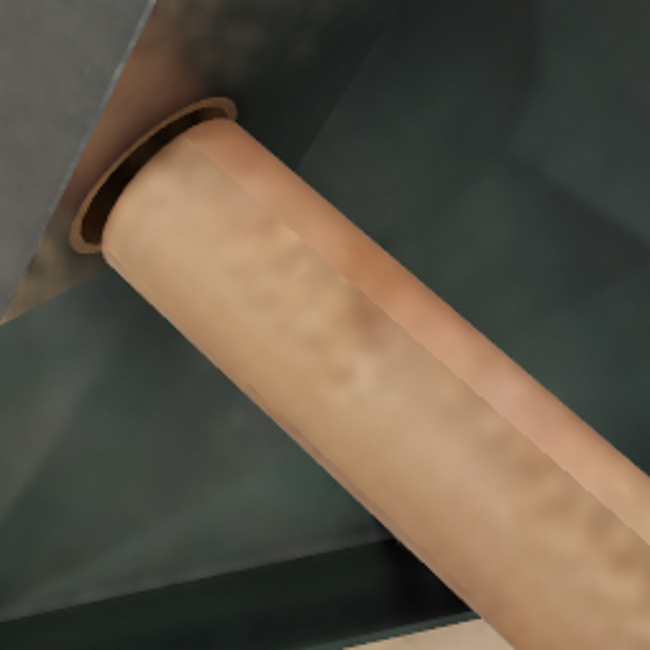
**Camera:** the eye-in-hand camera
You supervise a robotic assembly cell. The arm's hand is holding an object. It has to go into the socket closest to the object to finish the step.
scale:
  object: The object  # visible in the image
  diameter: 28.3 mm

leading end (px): (169, 188)
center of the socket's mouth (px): (156, 176)
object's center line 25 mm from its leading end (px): (286, 294)
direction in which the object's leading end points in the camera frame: [-0.75, -0.59, 0.30]
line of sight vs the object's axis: 68°
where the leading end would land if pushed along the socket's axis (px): (154, 172)
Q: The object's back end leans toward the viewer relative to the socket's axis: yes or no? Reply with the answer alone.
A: yes
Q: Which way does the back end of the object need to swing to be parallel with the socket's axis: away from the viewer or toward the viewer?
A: away
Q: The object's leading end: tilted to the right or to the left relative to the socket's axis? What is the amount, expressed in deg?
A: left, 4°
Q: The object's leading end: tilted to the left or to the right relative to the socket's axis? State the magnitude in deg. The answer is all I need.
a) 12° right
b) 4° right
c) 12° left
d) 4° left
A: d
